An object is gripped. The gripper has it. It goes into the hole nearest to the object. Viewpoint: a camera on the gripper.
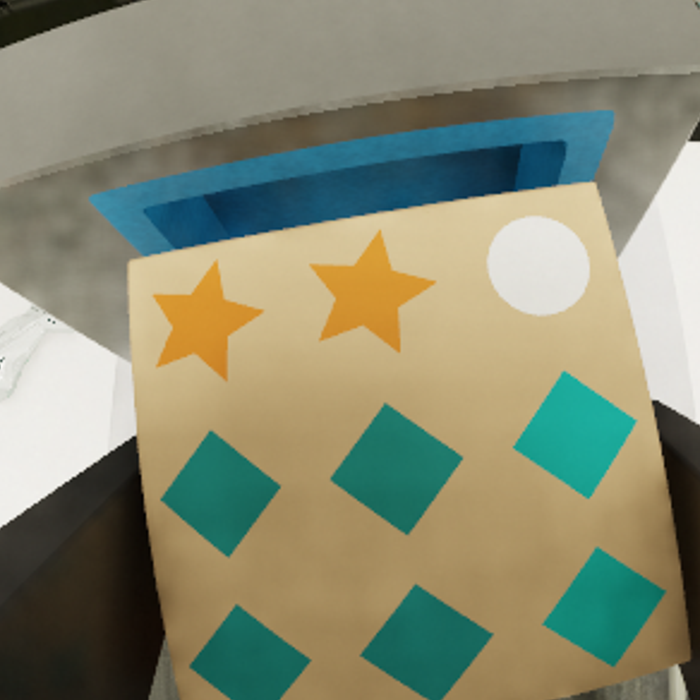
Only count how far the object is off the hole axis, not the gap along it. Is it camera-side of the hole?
Yes.
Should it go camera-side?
No.
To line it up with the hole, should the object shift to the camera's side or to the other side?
the other side
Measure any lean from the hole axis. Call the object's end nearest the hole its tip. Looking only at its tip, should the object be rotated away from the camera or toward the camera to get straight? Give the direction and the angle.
Away from the camera, 5°
